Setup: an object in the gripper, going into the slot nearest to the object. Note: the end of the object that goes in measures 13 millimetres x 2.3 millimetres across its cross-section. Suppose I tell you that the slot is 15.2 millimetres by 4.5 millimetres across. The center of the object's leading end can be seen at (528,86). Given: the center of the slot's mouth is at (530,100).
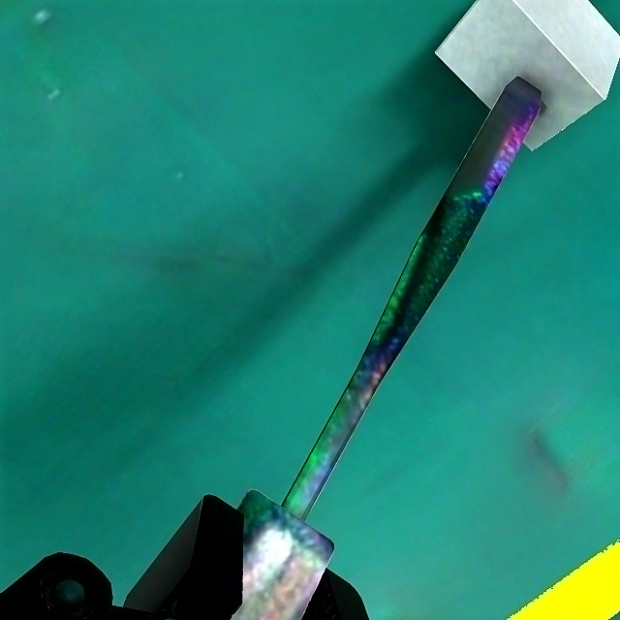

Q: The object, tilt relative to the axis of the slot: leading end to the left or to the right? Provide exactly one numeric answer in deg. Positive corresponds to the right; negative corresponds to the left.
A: 0

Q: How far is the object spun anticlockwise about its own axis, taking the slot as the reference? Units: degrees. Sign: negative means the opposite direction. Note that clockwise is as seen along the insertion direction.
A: +10

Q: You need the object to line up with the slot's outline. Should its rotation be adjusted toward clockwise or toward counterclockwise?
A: It should be adjusted toward clockwise.

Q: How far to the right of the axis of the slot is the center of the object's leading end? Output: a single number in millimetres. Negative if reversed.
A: -2.6

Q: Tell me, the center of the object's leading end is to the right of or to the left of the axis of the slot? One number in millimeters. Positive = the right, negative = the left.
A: -2.6

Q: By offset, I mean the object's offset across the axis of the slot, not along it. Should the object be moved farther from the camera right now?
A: Yes

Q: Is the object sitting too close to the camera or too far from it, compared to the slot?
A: Too close

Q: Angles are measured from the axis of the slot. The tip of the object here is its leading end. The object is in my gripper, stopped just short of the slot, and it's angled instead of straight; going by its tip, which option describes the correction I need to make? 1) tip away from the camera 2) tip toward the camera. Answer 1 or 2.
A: 1

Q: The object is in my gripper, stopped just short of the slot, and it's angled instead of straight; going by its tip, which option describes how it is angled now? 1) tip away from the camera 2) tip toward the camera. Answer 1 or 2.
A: 2
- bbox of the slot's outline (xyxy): [508, 78, 552, 121]
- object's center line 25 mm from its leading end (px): (504,130)
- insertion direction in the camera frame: [0.50, -0.72, 0.48]
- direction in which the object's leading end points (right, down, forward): [0.51, -0.75, 0.42]
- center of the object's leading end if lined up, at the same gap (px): (529,101)
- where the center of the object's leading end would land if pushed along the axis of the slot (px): (529,84)
